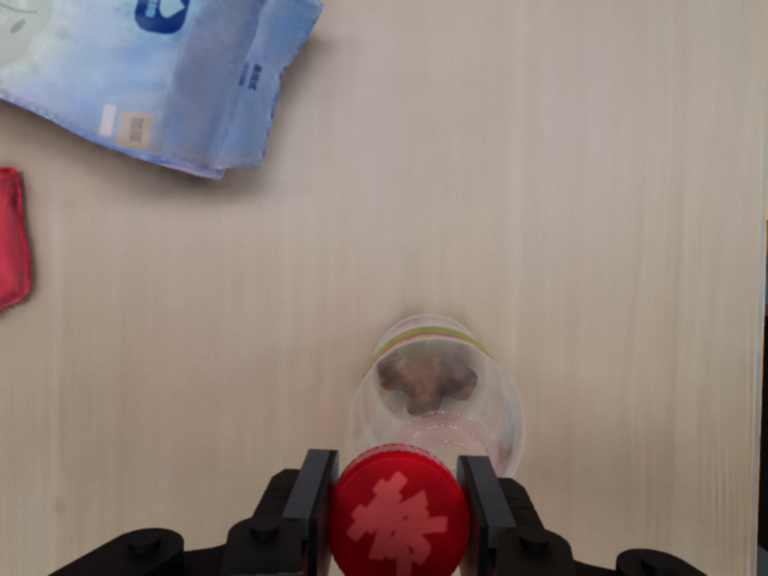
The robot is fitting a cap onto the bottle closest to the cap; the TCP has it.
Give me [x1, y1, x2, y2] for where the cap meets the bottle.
[210, 226, 560, 576]
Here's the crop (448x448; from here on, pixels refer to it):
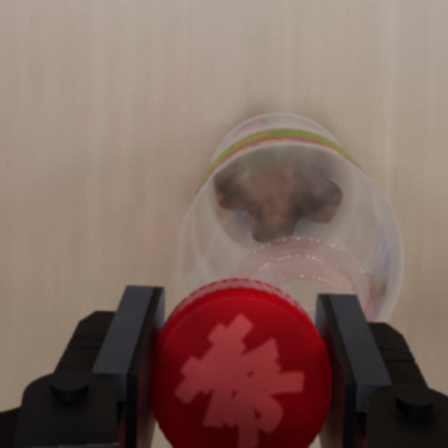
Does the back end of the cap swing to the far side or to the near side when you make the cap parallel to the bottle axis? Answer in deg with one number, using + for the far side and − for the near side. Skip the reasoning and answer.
10
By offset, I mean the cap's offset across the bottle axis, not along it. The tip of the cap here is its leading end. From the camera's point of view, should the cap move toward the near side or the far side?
Toward the far side.
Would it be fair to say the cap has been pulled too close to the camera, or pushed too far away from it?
pulled
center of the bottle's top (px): (302, 338)
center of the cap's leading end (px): (239, 364)
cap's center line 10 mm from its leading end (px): (239, 376)
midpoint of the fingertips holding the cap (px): (238, 356)
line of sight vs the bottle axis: 19°
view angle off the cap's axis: 10°
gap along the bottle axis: 15.0 mm
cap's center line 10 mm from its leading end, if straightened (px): (236, 387)
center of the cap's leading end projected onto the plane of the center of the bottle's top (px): (241, 335)
